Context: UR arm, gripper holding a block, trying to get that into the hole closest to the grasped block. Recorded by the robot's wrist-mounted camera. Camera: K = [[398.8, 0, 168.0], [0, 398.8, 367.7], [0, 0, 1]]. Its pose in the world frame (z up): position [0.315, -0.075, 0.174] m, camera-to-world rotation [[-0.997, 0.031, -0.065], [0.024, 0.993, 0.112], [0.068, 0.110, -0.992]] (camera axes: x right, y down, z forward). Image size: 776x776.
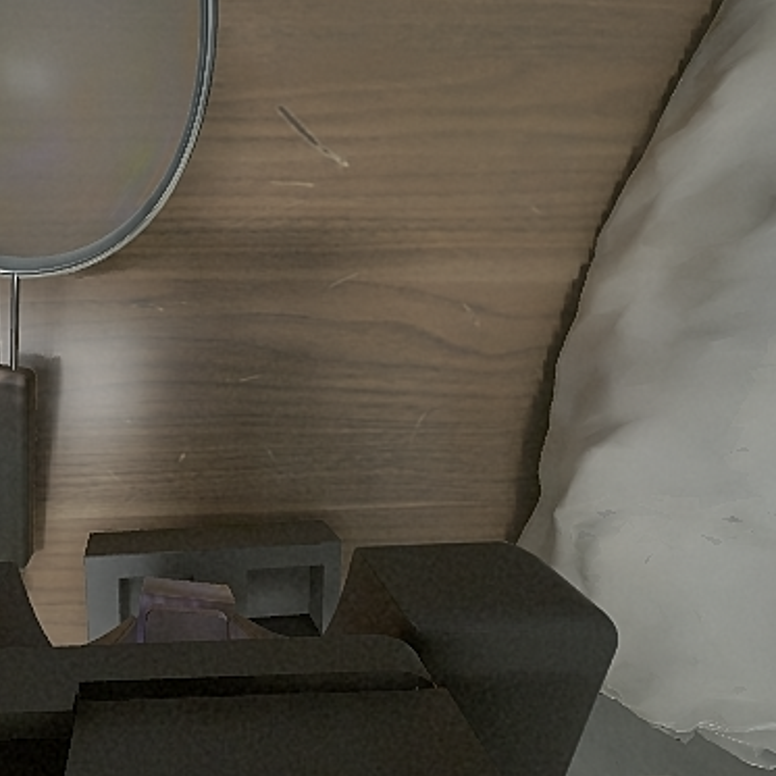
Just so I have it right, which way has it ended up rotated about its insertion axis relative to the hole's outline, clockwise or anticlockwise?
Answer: Clockwise

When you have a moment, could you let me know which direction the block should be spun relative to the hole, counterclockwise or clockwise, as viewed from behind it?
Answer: Counterclockwise

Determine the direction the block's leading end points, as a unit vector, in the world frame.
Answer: [-0.07, 0.33, -0.94]

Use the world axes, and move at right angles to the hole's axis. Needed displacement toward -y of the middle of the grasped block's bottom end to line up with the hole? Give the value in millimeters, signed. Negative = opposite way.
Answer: -8.7

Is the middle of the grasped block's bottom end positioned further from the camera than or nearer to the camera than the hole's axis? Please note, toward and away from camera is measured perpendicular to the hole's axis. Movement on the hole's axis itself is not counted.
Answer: nearer

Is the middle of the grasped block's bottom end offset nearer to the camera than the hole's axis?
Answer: yes

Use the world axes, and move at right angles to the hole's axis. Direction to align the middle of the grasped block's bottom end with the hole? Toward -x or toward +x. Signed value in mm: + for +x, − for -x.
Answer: 7.9

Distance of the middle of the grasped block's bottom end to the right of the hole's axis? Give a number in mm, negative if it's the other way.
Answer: 8.5

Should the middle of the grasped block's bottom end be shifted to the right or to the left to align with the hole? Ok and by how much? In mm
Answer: 8.5 mm left

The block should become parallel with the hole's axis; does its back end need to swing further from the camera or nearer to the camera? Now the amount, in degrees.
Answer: 19.4° further

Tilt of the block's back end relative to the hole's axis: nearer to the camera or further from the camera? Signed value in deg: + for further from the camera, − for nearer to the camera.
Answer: -19.4

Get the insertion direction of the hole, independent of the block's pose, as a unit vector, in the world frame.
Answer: [0.00, 0.00, -1.00]

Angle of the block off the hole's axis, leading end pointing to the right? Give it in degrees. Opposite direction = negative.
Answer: 2.7
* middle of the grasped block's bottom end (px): (182, 627)
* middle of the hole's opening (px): (159, 612)
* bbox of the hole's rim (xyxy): [117, 572, 199, 652]
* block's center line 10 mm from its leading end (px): (183, 639)
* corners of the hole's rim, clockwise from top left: (117, 578), (198, 572), (199, 646), (120, 652)
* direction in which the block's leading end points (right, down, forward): [0.01, 0.22, 0.98]
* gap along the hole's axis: 19.6 mm
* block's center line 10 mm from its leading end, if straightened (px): (185, 649)
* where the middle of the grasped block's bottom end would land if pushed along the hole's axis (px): (177, 592)
